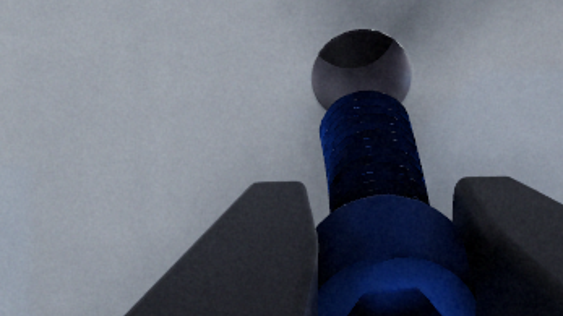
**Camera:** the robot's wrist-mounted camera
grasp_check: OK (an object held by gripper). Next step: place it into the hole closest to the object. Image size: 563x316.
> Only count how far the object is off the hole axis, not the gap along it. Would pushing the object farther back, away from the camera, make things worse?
Yes
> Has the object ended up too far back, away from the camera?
Yes
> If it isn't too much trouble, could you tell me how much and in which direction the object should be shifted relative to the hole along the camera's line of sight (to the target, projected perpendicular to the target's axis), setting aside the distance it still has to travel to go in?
1.5 mm toward the camera
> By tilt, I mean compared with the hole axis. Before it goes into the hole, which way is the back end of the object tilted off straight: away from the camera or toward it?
The back end is tilted 6.7° away from the camera.
